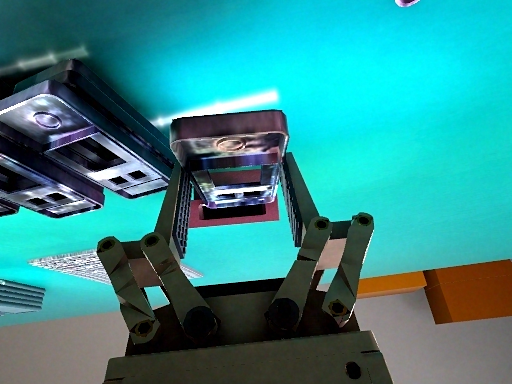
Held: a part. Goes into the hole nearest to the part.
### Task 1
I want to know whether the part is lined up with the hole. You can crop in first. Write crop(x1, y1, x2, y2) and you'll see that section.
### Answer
crop(140, 70, 360, 290)
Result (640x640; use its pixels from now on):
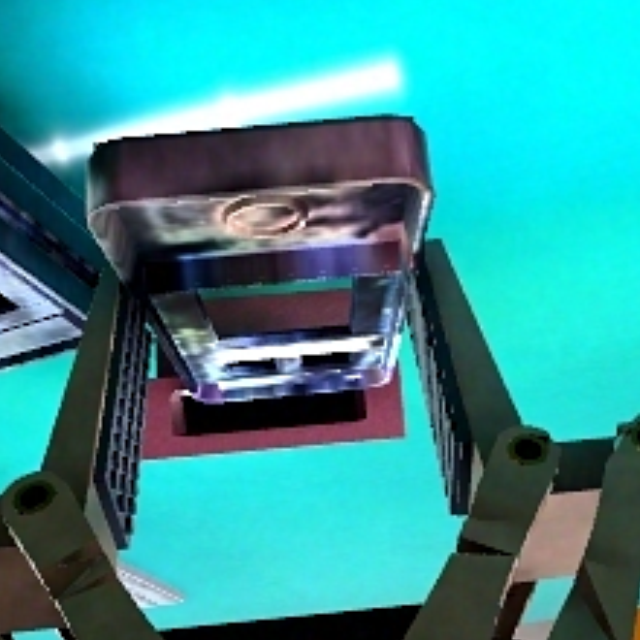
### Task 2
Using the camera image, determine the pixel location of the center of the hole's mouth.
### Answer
[268, 406]
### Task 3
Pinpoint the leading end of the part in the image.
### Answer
[292, 375]
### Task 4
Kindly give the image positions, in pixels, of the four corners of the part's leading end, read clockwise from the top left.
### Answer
[206, 364], [374, 348], [378, 386], [208, 403]
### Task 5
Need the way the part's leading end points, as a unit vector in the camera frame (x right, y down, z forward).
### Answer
[-0.01, 0.28, 0.96]
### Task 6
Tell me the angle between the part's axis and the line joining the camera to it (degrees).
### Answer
15.4°
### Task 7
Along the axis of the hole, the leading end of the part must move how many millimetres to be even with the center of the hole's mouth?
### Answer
Unclear when looking along the axis: about 0 to 13 mm. A side view would settle it.
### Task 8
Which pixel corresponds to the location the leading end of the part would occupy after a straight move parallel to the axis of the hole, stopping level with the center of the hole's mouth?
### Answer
[292, 375]
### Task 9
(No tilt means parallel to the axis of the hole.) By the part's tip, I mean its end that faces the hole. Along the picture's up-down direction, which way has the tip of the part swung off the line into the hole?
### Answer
Downward
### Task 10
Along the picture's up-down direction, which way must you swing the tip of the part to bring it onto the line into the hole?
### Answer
Upward
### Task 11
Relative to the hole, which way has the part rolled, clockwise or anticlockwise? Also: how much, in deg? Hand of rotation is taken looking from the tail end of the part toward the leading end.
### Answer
anticlockwise, 0.4°
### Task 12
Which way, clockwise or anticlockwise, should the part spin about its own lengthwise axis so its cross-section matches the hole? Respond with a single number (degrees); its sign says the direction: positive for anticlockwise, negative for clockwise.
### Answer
-0.4
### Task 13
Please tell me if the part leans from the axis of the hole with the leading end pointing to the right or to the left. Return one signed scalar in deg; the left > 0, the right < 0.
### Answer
-3.0
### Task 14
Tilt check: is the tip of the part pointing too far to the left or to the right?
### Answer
right
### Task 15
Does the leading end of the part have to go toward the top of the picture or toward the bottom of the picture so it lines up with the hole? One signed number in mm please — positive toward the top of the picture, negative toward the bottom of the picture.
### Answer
-9.0
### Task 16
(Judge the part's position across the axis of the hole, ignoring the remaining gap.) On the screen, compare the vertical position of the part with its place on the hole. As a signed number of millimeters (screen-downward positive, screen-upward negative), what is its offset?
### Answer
-9.0 mm
